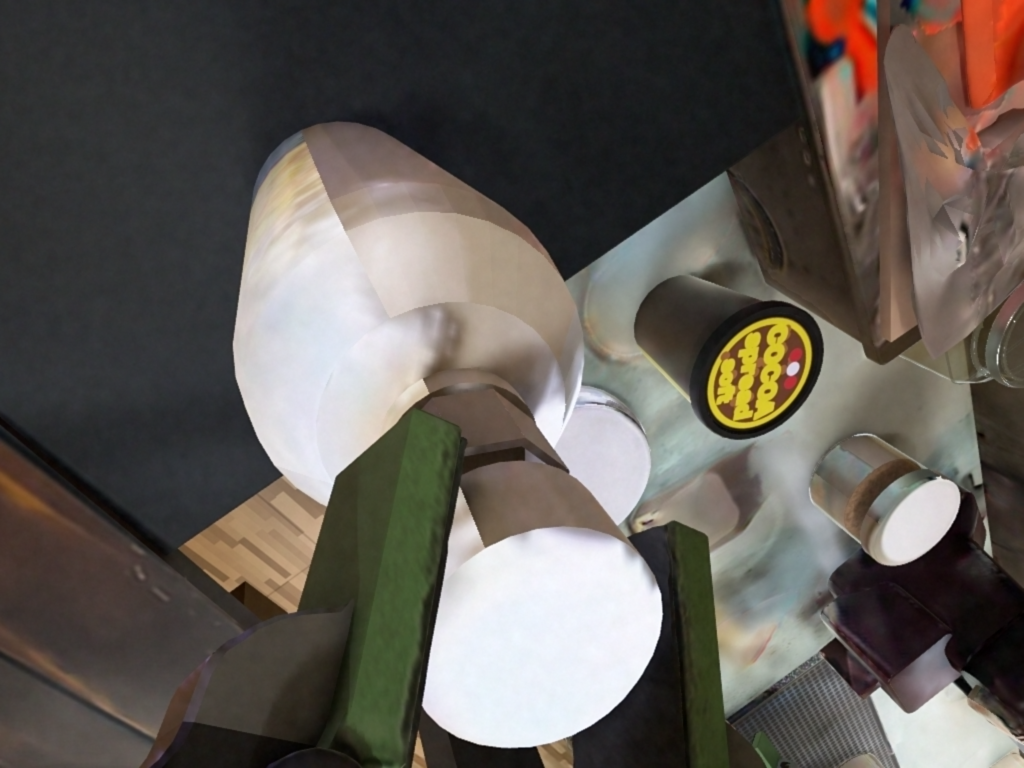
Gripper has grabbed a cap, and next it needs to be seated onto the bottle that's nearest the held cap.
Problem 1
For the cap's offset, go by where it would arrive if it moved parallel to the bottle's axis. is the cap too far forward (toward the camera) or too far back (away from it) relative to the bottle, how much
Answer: too far back, 4 mm
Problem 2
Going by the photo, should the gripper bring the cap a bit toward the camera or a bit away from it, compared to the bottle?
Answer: A bit toward the camera, 4 mm.
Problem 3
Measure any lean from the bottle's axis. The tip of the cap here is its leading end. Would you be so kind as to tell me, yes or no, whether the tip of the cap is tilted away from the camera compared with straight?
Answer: Yes
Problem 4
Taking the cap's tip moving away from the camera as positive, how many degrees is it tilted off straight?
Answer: 8°
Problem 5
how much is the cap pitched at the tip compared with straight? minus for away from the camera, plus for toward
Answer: -8°
